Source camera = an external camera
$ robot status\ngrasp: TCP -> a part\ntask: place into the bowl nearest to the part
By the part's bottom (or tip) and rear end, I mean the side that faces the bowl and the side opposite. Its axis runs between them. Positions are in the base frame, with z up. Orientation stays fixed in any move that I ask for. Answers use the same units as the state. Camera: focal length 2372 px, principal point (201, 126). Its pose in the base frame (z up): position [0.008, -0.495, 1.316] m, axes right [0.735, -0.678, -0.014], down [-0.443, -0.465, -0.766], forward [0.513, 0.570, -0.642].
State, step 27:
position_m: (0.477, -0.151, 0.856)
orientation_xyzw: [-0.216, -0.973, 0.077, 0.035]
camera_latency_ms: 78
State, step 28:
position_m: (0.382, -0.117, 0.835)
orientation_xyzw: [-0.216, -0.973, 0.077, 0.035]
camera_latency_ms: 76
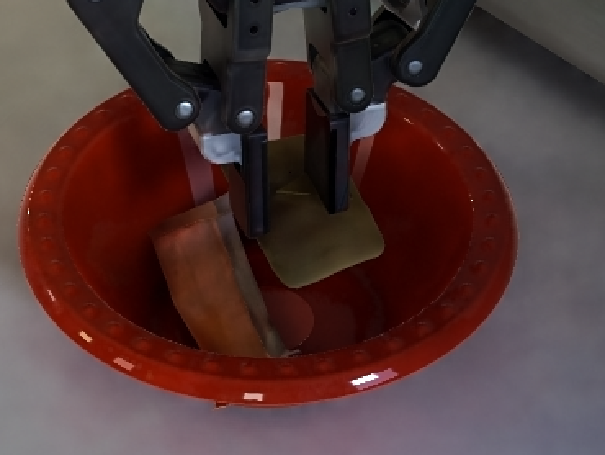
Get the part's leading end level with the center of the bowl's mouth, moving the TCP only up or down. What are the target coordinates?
(0.382, -0.117, 0.834)
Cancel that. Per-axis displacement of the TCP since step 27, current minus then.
(-0.095, 0.034, -0.021)
